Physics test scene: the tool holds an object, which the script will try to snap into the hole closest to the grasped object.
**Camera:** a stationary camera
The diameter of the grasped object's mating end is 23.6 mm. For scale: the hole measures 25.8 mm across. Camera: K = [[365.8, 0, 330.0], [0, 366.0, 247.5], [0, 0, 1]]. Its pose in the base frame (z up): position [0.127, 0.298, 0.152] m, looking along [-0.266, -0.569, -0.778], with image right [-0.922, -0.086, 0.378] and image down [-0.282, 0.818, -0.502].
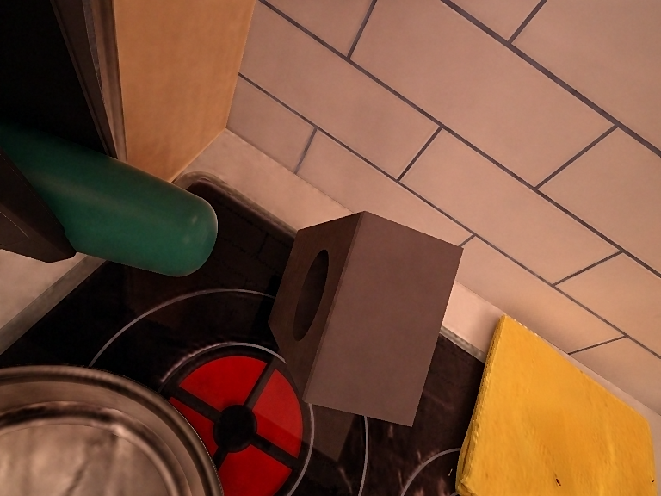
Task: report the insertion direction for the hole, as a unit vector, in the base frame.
[-1.00, 0.04, 0.00]
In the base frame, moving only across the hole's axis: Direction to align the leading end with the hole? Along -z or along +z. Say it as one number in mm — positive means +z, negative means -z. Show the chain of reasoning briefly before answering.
Move toward the bottom of the picture ≈ 4.7 mm, along [0.04, 0.86, -0.50]
Move to the far side ≈ -8.4 mm, along [-0.02, -0.50, -0.87]
z: 4.7 × -0.5 + -8.4 × -0.87 = 5.0 mm
Answer: 5.0
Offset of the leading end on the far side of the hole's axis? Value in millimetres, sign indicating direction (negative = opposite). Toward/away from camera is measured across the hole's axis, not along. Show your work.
Leading end at (213, 245), hole at (309, 294)
Gap along the axis ≈ 28.3 mm
Pushed straight in, it lands at (308, 276)
Its miss has a component of 6.5 px to the far side
Scale that way ≈ 0.77 px/mm
Offset = 6.5 / 0.77 = 8.4 mm
Answer: 8.4
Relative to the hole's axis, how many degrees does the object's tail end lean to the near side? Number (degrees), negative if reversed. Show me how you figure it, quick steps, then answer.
Leading end at (213, 245)
30 mm back along its center line: (98, 206)
If it were straight, that would be at (98, 208)
The difference has a component of 0.7 px to the near side
At about 1.46 px/mm, that's 0.7 / 1.46 = 0.5 mm
Its tail end leans asin(0.5 / 30) = 1° that way, so its leading end points to the far side
Answer: 1
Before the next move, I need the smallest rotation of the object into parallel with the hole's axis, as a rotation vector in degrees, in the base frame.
[0, 1, 0]
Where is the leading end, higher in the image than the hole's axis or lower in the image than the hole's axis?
higher
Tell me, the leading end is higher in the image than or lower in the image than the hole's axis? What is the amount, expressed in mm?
4.7 mm higher
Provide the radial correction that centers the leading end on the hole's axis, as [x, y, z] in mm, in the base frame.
[0.4, 8.3, 4.9]
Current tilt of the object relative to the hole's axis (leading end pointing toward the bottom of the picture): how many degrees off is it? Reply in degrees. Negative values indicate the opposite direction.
1
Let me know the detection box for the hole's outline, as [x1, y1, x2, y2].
[293, 249, 328, 341]
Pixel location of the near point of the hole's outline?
(321, 299)
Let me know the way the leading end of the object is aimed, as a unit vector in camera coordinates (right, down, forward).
[0.91, 0.33, 0.26]
